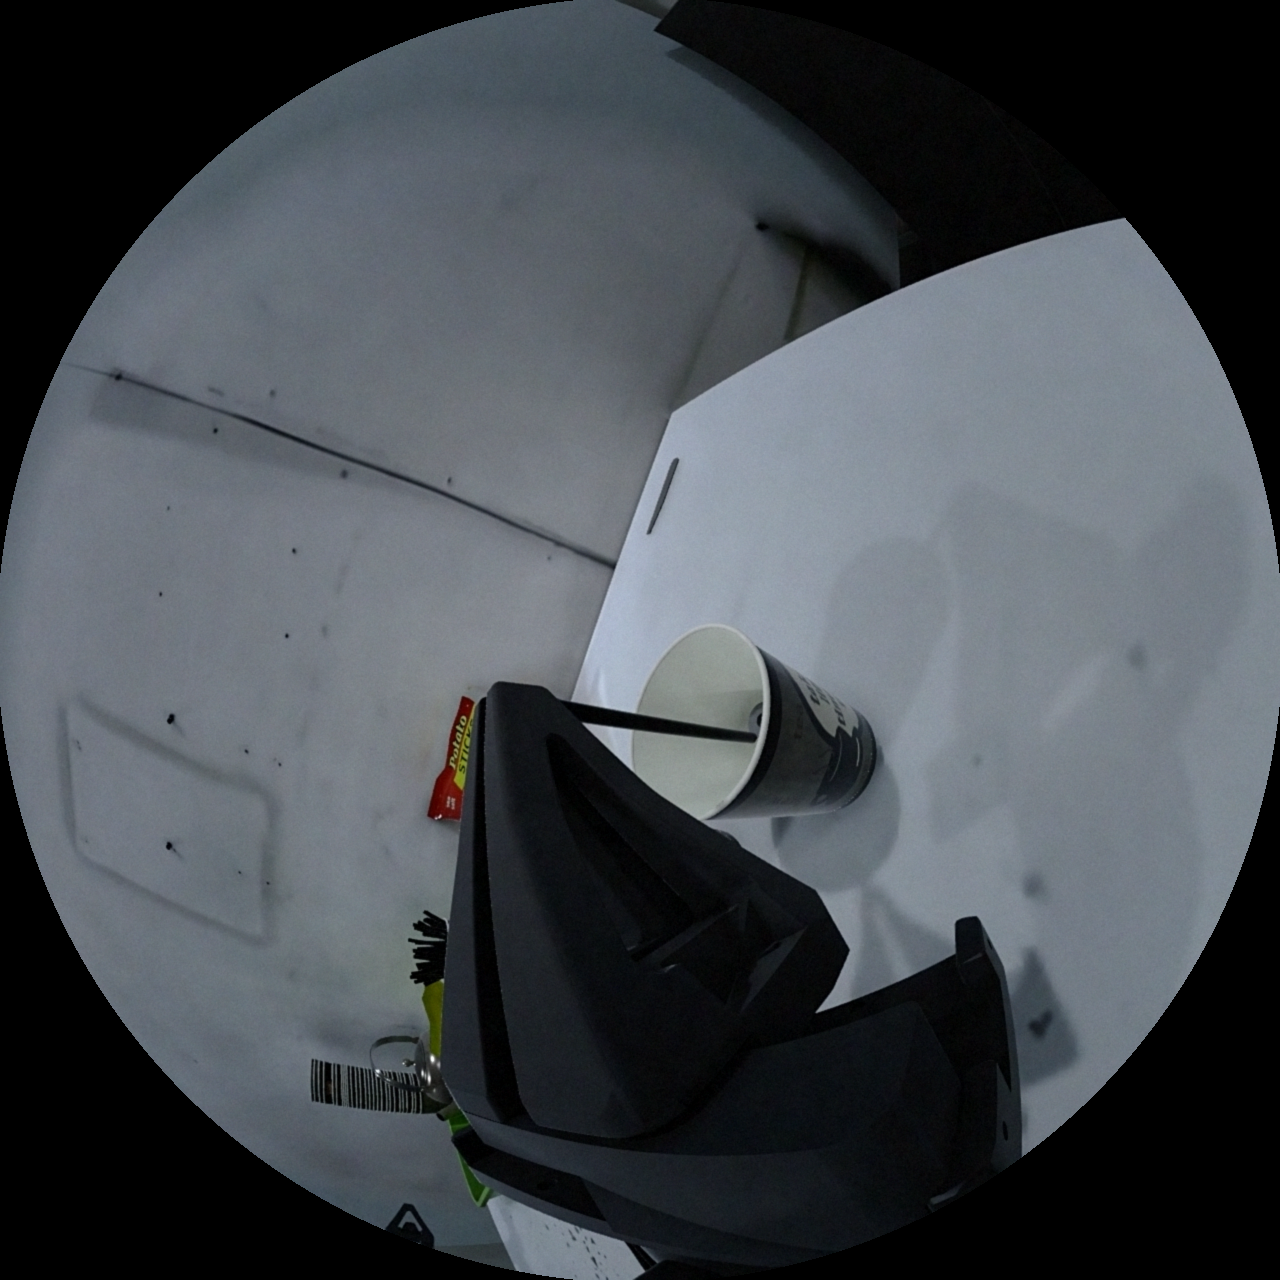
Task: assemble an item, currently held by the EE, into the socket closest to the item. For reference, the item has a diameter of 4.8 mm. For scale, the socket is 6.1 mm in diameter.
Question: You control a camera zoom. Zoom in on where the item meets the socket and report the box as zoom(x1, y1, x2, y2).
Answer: zoom(680, 700, 780, 800)
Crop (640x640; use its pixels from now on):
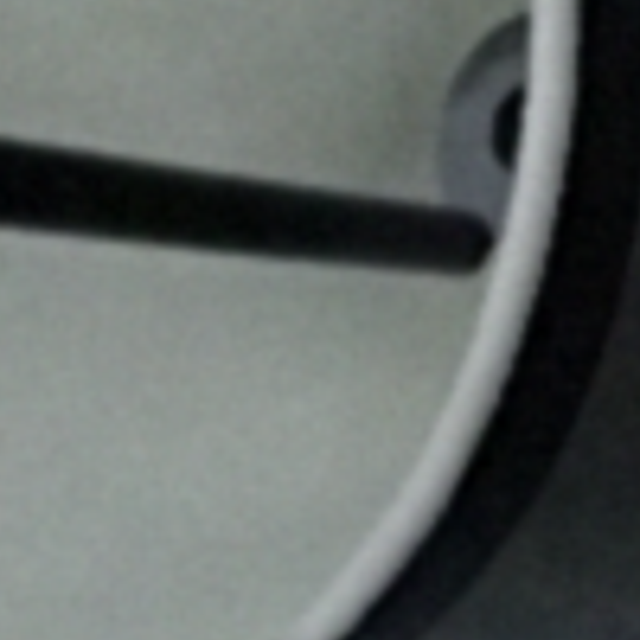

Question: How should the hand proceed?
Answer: Tilt the item's rear end 2° up in the image and 20° away from the camera, pivoting on its leading end. Move the item 8 mm up in the image and 1 mm away from the camera. Then guide it straight in.
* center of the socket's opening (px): [523, 127]
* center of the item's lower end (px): [460, 243]
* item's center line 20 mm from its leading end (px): [319, 226]
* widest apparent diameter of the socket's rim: 93 px
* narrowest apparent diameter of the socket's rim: 64 px
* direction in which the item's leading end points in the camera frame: [0.63, 0.24, 0.74]

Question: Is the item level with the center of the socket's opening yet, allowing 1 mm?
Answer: no
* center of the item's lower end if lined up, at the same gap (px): [484, 116]
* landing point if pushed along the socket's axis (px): [499, 253]
